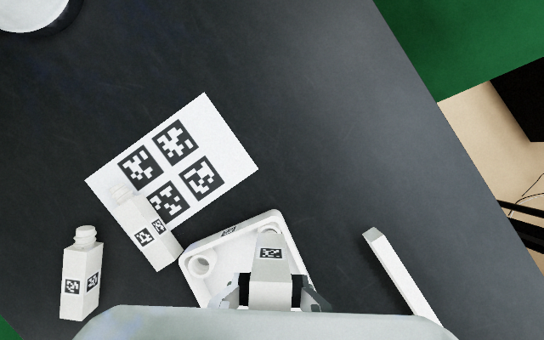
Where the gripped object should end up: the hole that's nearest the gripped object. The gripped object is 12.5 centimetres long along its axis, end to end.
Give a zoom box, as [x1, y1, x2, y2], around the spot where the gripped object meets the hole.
[220, 190, 320, 290]
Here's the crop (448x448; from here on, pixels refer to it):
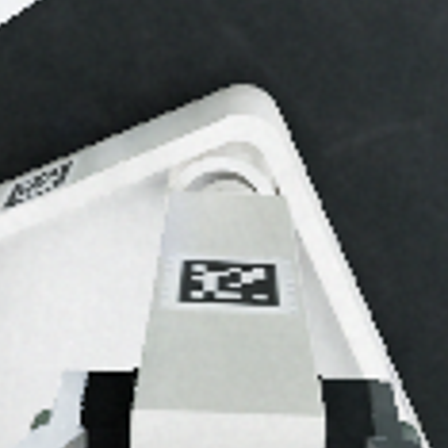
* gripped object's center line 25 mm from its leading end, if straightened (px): (226, 254)
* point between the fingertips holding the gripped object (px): (225, 406)
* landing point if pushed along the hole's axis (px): (226, 199)
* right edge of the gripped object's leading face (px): (262, 214)
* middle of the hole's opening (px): (220, 210)
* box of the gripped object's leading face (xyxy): [191, 179, 262, 249]
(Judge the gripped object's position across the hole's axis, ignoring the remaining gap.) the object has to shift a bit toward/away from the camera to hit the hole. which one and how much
away, 3.3 mm
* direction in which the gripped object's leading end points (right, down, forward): [0.00, -0.06, 1.00]
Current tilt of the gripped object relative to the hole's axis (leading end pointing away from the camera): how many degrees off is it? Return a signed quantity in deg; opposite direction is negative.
3
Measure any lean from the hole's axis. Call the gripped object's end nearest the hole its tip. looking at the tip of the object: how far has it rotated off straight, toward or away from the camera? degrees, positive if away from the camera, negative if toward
+3°
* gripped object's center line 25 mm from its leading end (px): (226, 249)
